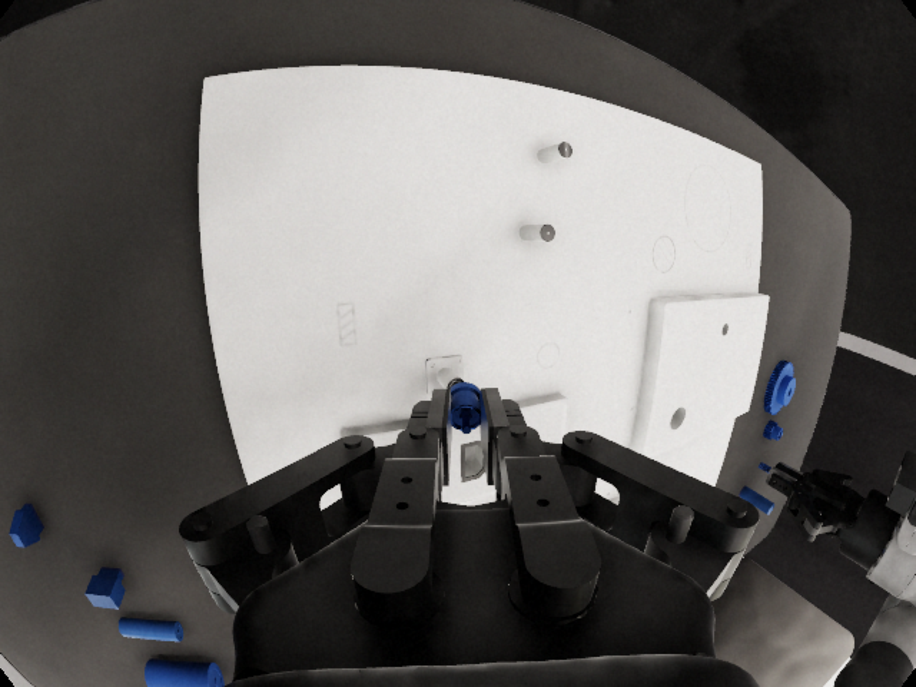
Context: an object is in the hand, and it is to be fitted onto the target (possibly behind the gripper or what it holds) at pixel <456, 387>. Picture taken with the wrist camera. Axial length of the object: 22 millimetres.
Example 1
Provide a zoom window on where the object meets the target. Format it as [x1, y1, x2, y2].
[390, 330, 540, 480]
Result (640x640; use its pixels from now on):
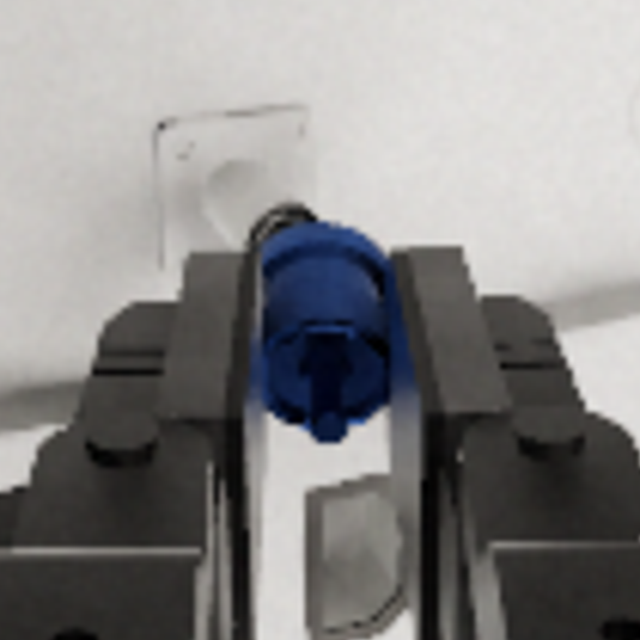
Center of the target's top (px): (287, 245)
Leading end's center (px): (320, 280)
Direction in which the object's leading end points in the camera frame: [-0.01, -0.48, 0.88]
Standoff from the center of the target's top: 4.1 mm
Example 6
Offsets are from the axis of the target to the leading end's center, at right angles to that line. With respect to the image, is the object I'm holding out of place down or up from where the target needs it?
down
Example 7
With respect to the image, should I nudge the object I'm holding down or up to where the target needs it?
up
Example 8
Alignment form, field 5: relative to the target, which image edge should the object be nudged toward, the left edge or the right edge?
Left edge
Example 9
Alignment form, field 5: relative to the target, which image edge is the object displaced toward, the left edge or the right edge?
Right edge
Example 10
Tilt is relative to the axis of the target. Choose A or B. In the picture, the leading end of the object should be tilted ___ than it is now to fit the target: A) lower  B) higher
A
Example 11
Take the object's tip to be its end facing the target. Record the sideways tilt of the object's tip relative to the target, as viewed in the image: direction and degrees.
Right, 19.0°
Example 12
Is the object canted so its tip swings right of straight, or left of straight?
Right
